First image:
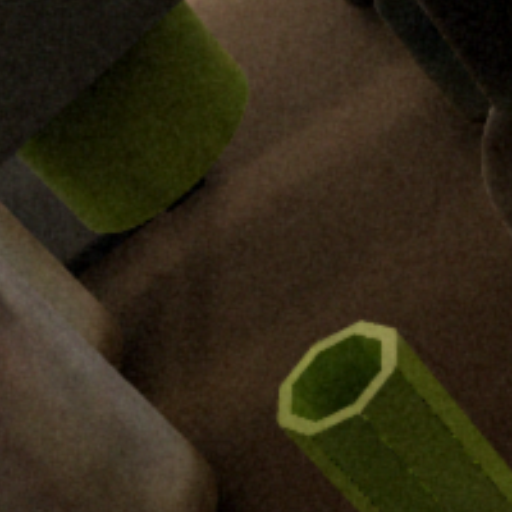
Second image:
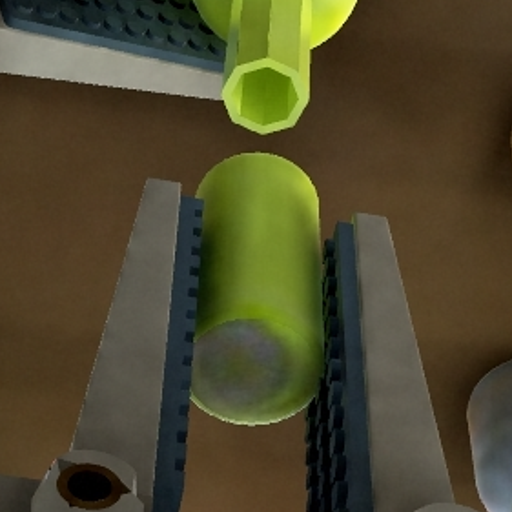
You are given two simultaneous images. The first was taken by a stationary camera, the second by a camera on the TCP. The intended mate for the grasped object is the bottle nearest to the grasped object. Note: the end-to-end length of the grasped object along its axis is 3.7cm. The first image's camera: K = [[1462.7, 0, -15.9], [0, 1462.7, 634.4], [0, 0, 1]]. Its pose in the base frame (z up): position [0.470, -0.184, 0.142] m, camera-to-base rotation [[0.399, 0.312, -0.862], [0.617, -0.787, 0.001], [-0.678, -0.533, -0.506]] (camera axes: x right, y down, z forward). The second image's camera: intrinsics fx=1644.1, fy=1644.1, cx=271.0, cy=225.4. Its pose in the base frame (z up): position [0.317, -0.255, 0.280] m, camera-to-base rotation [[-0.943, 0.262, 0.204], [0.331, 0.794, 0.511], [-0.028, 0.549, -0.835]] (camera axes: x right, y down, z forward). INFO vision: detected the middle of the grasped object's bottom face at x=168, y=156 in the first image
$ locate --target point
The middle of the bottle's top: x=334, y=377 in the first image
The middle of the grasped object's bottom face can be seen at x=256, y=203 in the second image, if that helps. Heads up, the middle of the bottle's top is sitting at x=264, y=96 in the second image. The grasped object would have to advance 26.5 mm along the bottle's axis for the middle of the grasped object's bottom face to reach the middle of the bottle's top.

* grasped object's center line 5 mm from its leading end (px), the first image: x=128, y=111
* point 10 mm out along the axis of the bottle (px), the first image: x=269, y=305
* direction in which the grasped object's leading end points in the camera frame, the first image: [0.69, 0.54, 0.49]
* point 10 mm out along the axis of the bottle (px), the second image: x=262, y=130
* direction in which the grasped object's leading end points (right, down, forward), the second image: [0.01, -0.54, 0.84]
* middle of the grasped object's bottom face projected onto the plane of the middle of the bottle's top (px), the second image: x=263, y=107
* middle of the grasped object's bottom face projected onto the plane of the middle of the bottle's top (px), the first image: x=351, y=364
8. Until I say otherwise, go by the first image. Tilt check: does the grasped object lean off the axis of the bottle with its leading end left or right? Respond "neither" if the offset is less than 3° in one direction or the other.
neither
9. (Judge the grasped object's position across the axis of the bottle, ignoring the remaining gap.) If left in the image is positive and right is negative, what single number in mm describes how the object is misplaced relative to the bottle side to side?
-2 mm
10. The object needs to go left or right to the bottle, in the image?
Left
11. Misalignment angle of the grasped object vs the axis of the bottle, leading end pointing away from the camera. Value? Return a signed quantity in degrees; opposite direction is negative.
-1
